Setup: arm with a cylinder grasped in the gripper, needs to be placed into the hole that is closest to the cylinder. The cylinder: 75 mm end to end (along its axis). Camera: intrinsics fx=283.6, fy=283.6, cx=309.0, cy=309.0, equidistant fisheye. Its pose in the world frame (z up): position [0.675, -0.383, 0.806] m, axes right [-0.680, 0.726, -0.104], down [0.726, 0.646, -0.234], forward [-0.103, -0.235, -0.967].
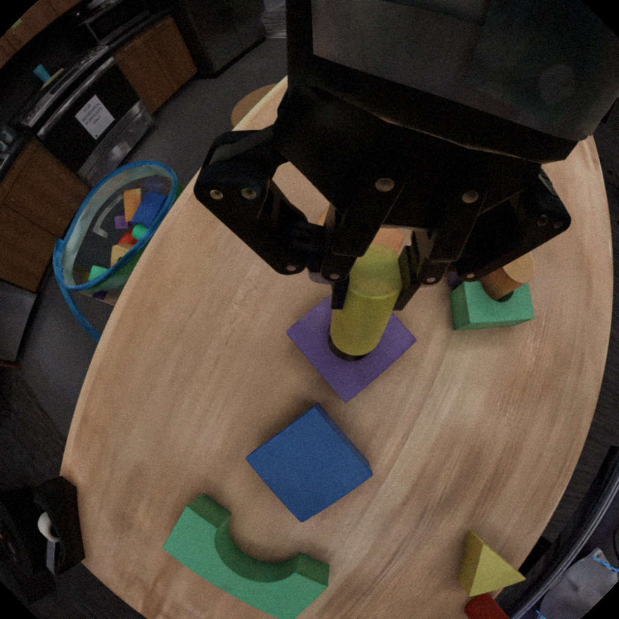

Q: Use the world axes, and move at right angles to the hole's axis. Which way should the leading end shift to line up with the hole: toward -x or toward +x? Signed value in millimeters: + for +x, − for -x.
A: 2.7

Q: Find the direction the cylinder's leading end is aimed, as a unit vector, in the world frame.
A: [0.28, 0.15, -0.95]

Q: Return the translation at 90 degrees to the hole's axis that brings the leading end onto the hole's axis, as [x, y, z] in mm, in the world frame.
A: [2.7, -0.8, 0.0]

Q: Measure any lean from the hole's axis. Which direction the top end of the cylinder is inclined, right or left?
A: It is inclined to the right.

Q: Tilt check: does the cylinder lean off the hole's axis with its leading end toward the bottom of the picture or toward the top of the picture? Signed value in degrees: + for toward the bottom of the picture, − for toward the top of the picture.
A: 18

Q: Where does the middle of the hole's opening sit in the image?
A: (351, 336)

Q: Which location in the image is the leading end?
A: (355, 332)

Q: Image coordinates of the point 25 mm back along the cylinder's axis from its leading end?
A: (360, 315)

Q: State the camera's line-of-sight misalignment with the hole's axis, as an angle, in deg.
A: 8°

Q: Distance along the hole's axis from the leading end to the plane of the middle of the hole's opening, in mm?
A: Hard to tell from nearly end-on: about 3 to 27 mm. A side view would settle it.

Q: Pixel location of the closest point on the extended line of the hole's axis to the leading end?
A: (352, 334)

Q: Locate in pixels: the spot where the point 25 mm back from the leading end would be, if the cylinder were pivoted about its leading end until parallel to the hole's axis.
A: (357, 326)

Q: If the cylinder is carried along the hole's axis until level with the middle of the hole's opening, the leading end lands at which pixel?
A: (354, 334)
